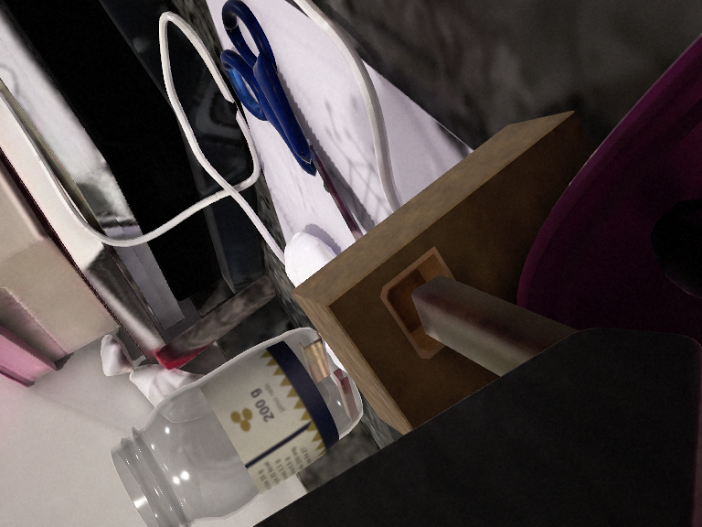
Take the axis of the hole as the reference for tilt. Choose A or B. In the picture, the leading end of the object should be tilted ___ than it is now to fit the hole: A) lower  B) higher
A
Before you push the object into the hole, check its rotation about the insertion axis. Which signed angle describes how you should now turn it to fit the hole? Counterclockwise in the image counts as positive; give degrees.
+9°
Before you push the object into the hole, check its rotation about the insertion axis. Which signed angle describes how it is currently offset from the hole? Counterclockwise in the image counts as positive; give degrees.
-9°
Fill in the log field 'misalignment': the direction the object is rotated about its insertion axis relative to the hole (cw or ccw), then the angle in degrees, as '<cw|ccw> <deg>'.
cw 9
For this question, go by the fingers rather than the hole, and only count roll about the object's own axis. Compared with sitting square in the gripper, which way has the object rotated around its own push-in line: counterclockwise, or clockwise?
It has rotated clockwise, by 8 degrees.
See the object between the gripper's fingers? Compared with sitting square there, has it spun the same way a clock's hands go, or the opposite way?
It has spun the same way as a clock's hands, by 8°.
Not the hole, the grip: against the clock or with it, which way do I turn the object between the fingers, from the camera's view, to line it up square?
against
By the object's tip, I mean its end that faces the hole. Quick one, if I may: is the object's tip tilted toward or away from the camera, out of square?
Toward
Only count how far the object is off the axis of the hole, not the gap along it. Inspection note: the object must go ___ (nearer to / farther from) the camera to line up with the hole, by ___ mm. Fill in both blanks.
Farther from, 6.7 mm
